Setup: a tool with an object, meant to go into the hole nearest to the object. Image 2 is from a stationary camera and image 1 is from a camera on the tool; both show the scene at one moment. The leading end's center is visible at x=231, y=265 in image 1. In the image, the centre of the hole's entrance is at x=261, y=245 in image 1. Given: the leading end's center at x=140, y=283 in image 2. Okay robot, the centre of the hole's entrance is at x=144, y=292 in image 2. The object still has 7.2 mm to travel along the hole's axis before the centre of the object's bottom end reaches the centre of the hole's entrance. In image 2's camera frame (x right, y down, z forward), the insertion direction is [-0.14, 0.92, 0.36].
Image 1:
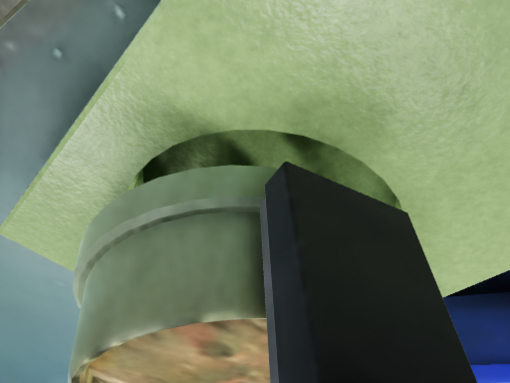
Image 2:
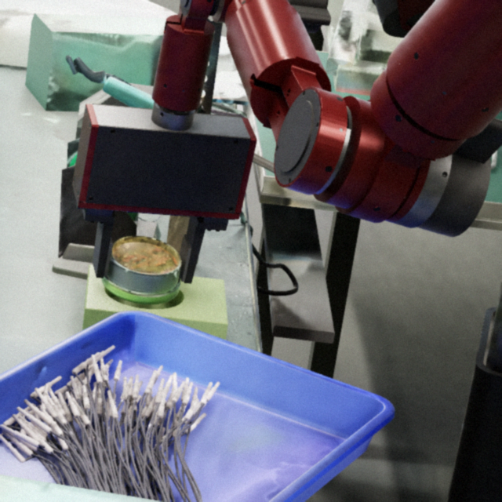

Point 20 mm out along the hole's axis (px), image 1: x=253, y=311
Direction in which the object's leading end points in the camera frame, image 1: [-0.07, -0.73, 0.68]
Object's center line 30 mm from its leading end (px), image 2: x=145, y=256
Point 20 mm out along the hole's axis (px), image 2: x=146, y=272
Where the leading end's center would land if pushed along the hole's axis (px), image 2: x=139, y=290
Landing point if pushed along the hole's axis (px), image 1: x=235, y=244
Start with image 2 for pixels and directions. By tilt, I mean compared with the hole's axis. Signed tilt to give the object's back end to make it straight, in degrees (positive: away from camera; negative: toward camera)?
+10°
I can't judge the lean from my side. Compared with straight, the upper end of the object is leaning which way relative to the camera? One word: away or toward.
toward
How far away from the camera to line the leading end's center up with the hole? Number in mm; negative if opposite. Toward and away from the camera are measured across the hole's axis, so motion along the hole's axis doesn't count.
-4.7
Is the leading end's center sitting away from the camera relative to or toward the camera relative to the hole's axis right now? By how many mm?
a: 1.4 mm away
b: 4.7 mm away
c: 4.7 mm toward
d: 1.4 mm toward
b
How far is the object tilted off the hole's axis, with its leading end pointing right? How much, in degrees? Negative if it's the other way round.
-4
